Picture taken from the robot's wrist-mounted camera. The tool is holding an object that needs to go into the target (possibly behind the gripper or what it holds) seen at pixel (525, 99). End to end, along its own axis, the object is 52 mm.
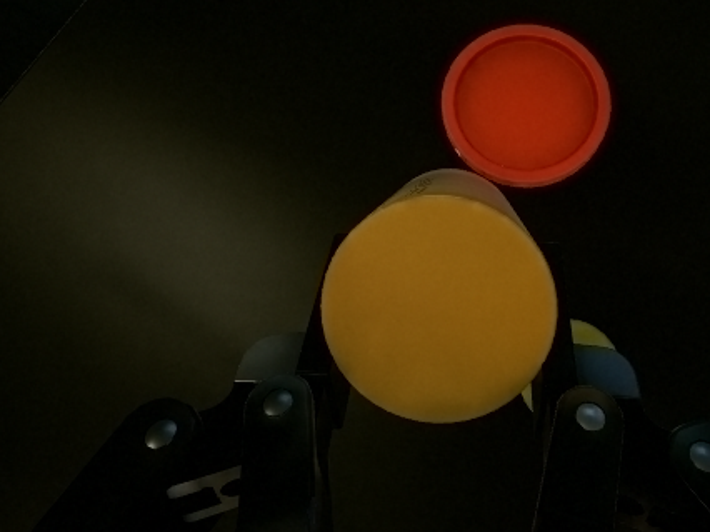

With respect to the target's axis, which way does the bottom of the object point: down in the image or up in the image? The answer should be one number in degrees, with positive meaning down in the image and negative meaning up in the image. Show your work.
Bottom at [449, 234]
50 mm back along its center line: [439, 307]
If it were straight, that would be at [430, 201]
The difference has a component of 103.5 px down in the image
At about 5.13 px/mm, that's 103.5 / 5.13 = 20.2 mm
Its rear end leans asin(20.2 / 50) = 24° that way, so its bottom points up in the image
=> -24

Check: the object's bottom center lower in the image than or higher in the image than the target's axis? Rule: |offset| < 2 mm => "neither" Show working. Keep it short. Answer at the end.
Bottom at [449, 234], target at [525, 99]
Gap along the axis ≈ 11.5 mm
Pushed straight in, it lands at [453, 239]
Its miss has a component of 138.3 px down in the image
Scale that way ≈ 3.16 px/mm
Offset = 138.3 / 3.16 = 43.8 mm
=> lower

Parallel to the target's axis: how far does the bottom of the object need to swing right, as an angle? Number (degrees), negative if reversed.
2
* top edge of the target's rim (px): [523, 34]
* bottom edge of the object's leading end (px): [450, 298]
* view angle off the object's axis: 17 degrees
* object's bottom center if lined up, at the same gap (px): [527, 86]
